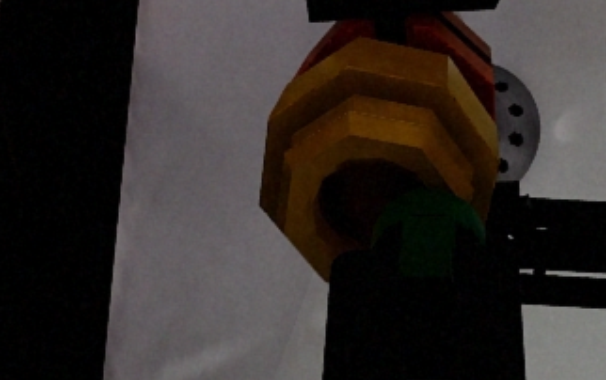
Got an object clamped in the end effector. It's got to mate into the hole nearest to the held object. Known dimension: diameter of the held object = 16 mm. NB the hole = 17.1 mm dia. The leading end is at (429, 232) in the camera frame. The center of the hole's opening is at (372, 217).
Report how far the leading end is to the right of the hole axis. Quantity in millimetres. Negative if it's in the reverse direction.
+9
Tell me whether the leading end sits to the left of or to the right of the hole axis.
Right
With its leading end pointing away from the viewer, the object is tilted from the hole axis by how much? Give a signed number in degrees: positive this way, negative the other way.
+1
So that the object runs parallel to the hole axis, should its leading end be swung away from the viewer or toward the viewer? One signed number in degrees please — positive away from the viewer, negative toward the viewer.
-1
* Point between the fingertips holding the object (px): (427, 283)
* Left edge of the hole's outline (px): (310, 209)
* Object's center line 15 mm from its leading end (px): (428, 282)
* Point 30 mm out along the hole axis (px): (350, 329)
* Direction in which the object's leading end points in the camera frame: [-0.08, -0.46, 0.88]
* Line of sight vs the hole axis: 26°
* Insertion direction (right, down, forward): [-0.06, -0.47, 0.88]
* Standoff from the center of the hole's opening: 0 mm
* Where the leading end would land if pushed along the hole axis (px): (429, 231)
